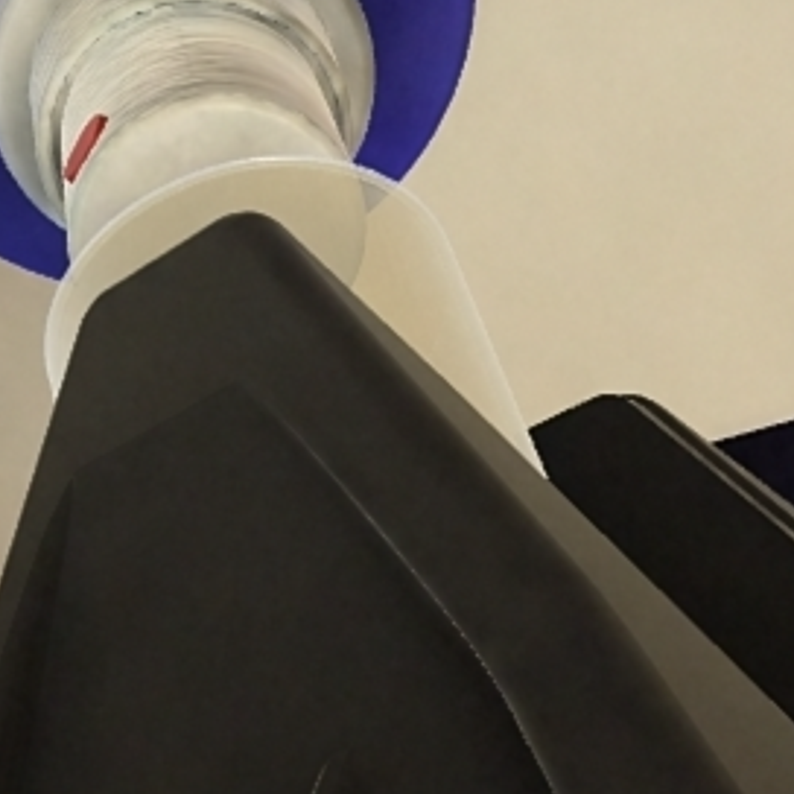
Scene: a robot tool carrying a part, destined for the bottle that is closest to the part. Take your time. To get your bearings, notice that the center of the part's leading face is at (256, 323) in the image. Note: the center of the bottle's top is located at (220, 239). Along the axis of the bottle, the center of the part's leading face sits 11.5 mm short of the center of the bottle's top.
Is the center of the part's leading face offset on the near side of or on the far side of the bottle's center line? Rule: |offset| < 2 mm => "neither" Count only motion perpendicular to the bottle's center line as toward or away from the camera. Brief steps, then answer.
Leading end at (256, 323), bottle at (220, 239)
Gap along the axis ≈ 11.5 mm
Pushed straight on, it lands at (234, 241)
Its miss has a component of 5.7 px to the far side
Scale that way ≈ 15.91 px/mm
Offset = 5.7 / 15.91 = 0.4 mm
=> neither
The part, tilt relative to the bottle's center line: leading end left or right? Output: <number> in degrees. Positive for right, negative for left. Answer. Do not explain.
-1
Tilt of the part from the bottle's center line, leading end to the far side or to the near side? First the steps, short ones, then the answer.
Leading end at (256, 323)
10 mm back along its center line: (296, 453)
If it were straight, that would be at (279, 407)
The difference has a component of 53.3 px to the far side
At about 18.06 px/mm, that's 53.3 / 18.06 = 3.0 mm
Its rear end leans asin(3.0 / 10) = 17° that way, so its leading end points to the near side
=> near side
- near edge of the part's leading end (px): (216, 163)
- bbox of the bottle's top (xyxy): [68, 97, 368, 376]
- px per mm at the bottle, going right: 17.5
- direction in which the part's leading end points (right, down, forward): [-0.29, -0.56, 0.77]
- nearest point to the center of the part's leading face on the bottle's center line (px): (241, 321)
